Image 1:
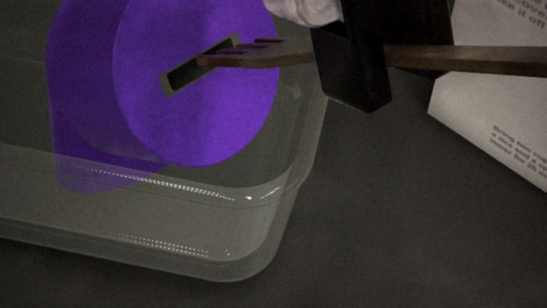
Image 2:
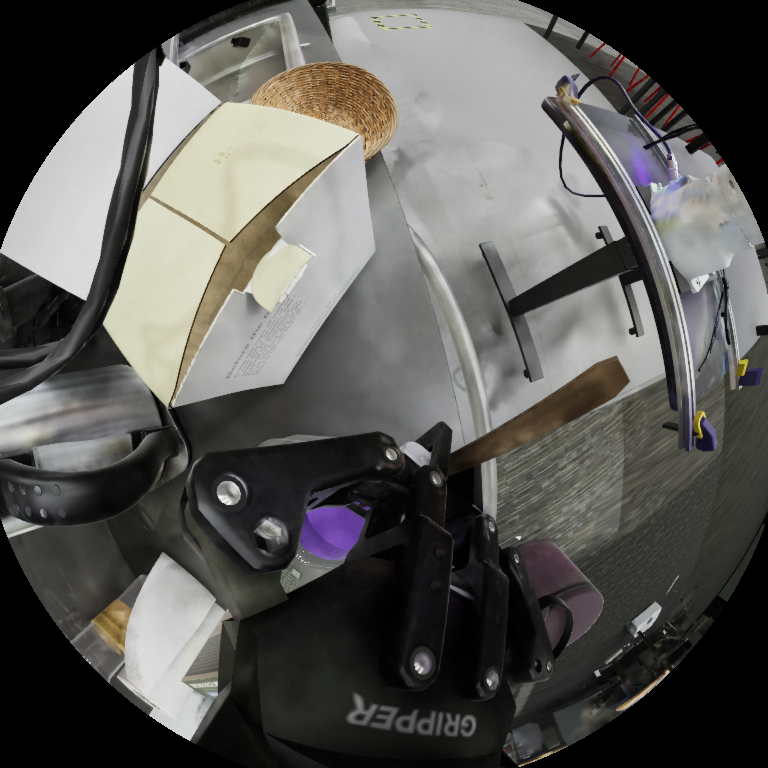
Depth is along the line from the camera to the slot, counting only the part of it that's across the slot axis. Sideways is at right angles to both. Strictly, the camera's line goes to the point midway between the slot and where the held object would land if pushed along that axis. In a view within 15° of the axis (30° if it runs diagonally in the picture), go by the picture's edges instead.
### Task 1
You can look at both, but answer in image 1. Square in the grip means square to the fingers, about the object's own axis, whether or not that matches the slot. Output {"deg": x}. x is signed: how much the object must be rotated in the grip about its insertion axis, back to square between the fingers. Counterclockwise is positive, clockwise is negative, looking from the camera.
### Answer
{"deg": 8}
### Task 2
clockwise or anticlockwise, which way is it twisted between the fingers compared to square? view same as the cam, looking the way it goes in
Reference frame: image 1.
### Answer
clockwise
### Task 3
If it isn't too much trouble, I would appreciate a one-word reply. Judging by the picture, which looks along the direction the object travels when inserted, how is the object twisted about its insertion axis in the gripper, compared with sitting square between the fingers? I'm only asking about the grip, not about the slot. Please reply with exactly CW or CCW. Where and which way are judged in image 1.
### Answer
CW
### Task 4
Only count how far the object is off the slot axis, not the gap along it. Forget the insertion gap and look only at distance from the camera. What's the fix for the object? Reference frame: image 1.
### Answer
Move it away from the camera.
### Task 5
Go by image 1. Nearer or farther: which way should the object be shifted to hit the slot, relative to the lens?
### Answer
Farther
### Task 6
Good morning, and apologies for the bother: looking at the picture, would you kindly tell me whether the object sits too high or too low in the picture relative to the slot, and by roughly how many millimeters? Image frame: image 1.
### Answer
Too high, by 4.6 mm
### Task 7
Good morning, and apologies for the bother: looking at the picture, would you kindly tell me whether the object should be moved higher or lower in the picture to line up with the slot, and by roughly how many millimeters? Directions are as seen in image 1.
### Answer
Lower, by 4.6 mm
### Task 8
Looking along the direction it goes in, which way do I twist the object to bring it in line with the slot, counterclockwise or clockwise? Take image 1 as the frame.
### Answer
Twist it 10° counterclockwise.
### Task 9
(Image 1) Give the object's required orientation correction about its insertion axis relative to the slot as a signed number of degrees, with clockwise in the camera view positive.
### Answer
-10°
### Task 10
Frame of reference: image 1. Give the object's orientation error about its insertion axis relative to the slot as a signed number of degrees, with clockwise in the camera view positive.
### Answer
10°
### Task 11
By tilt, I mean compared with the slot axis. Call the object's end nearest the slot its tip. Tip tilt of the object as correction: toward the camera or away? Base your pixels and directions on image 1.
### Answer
As correction, the tip should be tilted 11° toward the camera.
